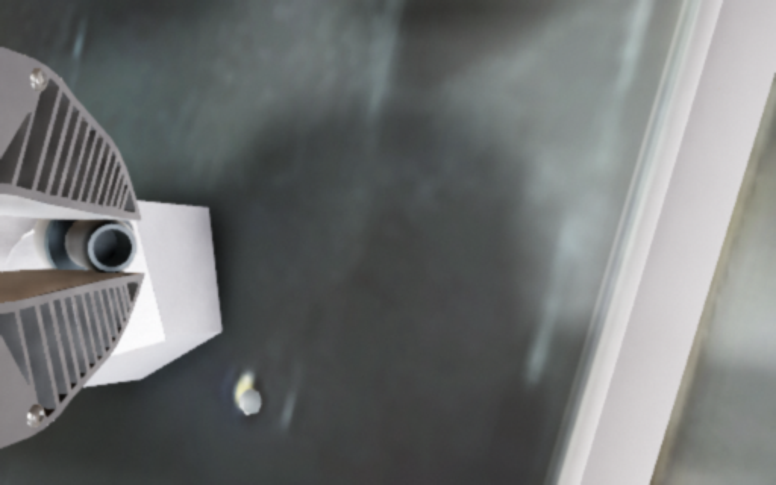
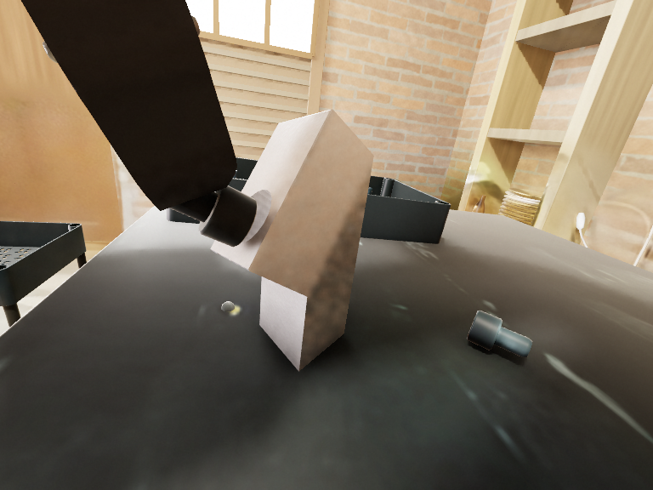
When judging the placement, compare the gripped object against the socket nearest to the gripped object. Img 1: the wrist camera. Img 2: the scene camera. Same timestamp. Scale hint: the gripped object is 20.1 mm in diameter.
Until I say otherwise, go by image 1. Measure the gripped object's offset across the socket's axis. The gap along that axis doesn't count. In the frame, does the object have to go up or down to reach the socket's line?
It has to go down in the frame.
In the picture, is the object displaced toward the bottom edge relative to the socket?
No
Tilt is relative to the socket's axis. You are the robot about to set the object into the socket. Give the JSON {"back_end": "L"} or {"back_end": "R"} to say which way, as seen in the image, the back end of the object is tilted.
{"back_end": "R"}
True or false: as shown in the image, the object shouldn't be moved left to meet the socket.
False
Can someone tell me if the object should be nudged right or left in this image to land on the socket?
It should be nudged left.
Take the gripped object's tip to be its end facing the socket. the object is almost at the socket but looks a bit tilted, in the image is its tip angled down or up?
its tip is angled up.
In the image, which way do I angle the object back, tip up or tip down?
Tip down
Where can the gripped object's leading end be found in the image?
(77, 238)
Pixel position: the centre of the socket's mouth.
(62, 275)
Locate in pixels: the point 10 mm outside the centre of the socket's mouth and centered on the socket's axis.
(67, 273)
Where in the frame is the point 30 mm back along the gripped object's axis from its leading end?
(111, 247)
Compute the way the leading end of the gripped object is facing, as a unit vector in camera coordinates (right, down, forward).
[-0.54, -0.07, 0.84]
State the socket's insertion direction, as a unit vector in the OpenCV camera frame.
[-0.45, 0.07, 0.89]
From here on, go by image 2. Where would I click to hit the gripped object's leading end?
(245, 223)
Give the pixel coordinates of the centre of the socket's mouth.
(251, 216)
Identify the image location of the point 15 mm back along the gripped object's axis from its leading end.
(207, 206)
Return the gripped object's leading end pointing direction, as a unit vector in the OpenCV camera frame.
[0.77, 0.38, 0.52]
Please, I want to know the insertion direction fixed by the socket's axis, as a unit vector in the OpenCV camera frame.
[0.64, 0.42, 0.64]
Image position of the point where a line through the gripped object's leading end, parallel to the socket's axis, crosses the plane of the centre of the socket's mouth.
(254, 228)
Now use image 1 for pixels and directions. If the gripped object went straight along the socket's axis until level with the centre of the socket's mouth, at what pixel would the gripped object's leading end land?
(75, 239)
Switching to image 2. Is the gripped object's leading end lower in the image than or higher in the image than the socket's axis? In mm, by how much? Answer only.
lower, 3.9 mm
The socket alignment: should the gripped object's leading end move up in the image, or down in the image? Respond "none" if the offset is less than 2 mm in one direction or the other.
up
